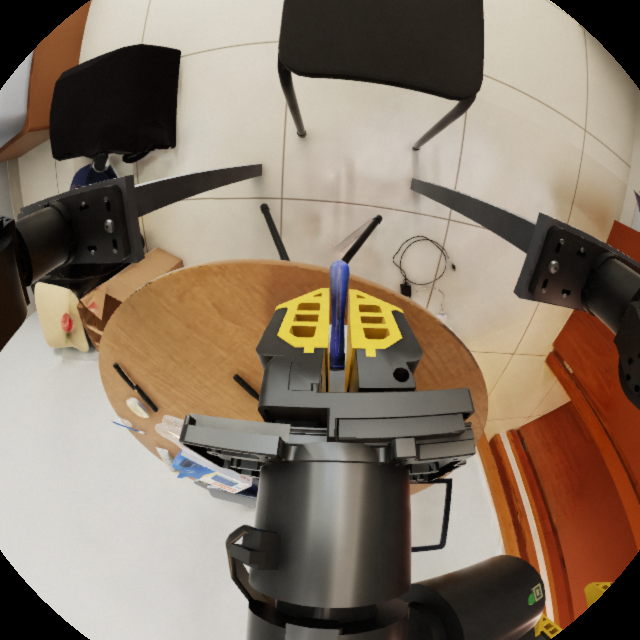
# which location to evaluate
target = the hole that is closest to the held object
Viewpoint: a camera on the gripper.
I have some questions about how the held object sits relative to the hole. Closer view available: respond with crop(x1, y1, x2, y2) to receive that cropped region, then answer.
crop(280, 310, 380, 410)
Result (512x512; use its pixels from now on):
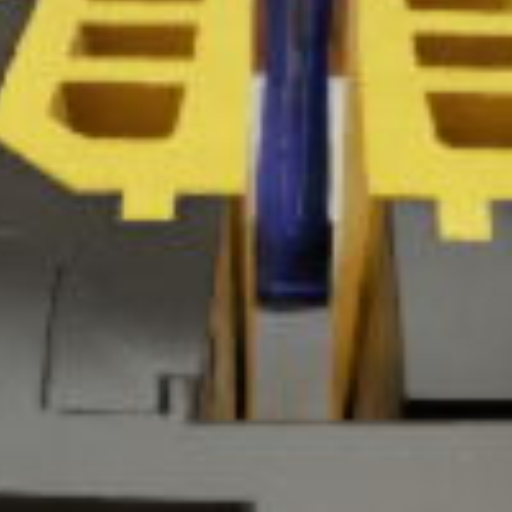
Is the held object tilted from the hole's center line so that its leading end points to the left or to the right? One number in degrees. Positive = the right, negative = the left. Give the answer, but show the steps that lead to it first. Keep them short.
Leading end at (288,297)
30 mm back along its center line: (295,127)
If it were straight, that would be at (297,122)
The difference has a component of 1.4 px to the left
At about 8.08 px/mm, that's 1.4 / 8.08 = 0.2 mm
Its rear end leans asin(0.2 / 30) = 0° that way
Final answer: 0
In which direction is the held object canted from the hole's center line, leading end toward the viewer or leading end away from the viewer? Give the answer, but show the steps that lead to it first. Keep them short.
Leading end at (288,297)
30 mm back along its center line: (295,127)
If it were straight, that would be at (297,122)
The difference has a component of 5.7 px toward the viewer
At about 4.8 px/mm, that's 5.7 / 4.8 = 1.2 mm
Its rear end leans asin(1.2 / 30) = 2° that way, so its leading end points away from the viewer
Final answer: away
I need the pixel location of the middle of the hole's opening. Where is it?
(284,298)
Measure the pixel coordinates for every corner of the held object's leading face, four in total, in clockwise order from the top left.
(248,288), (330,291), (329,306), (247,303)
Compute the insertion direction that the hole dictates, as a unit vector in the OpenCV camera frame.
[0.00, 0.83, 0.55]
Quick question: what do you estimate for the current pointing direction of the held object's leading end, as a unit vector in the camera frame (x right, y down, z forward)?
[0.01, 0.81, 0.58]
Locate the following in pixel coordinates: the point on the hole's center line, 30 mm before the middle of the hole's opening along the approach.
(292,123)
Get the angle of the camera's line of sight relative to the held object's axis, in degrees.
44°
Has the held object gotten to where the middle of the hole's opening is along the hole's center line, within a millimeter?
yes
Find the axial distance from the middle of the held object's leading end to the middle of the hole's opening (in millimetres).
0.1 mm
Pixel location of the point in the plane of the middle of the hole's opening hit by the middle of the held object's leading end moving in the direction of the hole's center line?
(288,298)
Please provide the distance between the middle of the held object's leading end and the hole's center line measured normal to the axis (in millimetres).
0.5 mm
